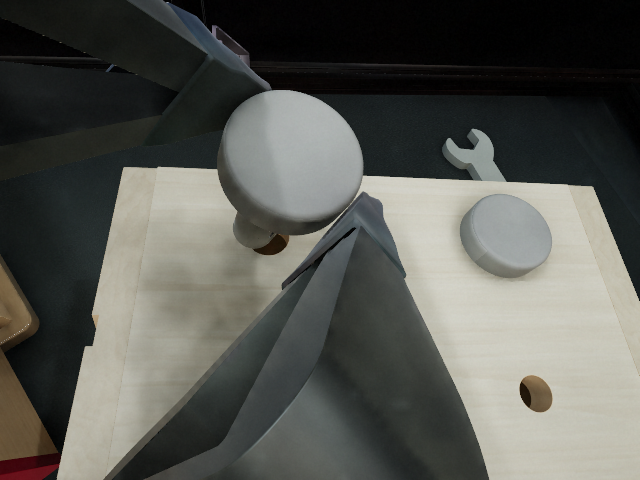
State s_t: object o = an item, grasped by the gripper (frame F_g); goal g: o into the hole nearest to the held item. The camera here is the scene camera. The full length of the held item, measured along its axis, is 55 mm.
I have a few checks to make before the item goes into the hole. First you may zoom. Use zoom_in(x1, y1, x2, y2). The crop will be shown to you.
zoom_in(150, 100, 350, 300)
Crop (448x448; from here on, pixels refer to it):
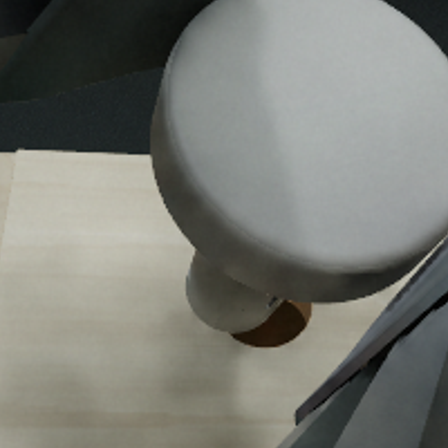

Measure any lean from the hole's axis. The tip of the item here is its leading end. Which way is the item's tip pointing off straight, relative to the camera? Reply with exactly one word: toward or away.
away

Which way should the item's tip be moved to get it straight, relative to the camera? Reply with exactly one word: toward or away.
toward

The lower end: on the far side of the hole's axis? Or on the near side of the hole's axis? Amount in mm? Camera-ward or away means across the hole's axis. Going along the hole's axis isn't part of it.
Near side, 2.5 mm

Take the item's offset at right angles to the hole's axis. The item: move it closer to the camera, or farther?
Farther

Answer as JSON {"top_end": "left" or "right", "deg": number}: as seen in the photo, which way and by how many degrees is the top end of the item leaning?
{"top_end": "right", "deg": 12.0}

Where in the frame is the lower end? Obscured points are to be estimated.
[231, 289]

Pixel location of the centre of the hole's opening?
[265, 304]

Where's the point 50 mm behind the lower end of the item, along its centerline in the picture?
[320, 137]

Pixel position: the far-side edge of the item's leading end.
[232, 247]

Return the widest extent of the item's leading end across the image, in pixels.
93 px

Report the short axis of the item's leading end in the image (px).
85 px

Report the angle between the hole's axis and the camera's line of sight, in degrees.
25.9°

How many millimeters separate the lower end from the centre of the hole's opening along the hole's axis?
10.6 mm

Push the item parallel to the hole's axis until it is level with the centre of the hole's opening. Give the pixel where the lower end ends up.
[232, 318]

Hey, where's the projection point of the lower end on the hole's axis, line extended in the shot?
[265, 275]
